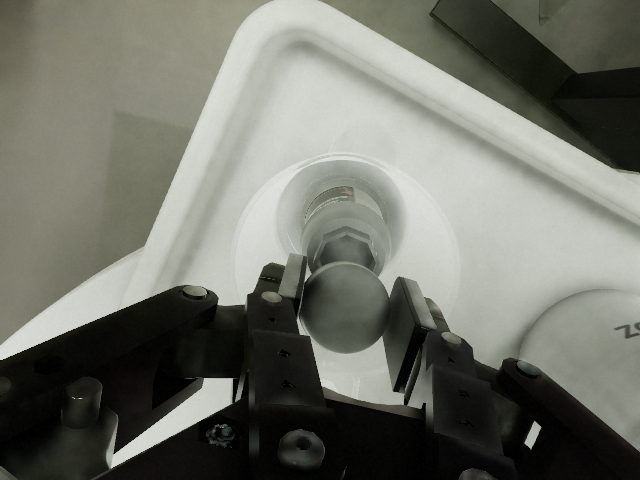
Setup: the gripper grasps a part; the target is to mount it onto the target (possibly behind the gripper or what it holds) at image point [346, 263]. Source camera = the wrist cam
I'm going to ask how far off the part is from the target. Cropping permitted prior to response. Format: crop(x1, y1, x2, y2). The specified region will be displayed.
crop(220, 180, 440, 400)
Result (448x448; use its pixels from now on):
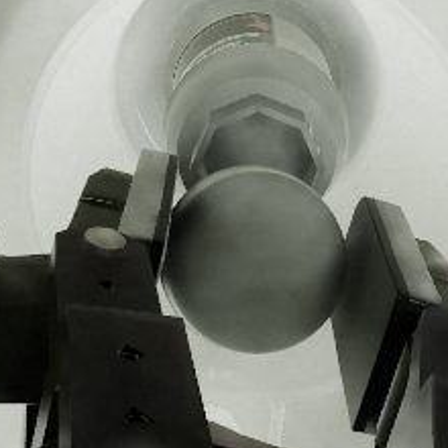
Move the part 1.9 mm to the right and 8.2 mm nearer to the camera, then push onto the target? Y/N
No. Swing the part's back end 6° to the left and 20° further from the camera, pivoting on its leading end. Then make that move, and push it straight on.
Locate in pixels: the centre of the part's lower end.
(251, 258)
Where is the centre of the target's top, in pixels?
(257, 169)
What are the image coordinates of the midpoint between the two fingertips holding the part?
(254, 231)
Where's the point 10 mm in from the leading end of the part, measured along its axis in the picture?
(258, 262)
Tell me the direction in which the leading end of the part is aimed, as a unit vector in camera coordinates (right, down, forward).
[-0.06, 0.07, 1.00]
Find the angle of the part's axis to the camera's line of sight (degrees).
7°
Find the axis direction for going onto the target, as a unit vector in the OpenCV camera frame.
[0.03, -0.27, 0.96]
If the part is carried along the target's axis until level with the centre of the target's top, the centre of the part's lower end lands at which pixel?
(249, 211)
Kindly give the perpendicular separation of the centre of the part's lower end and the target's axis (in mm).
8.4 mm
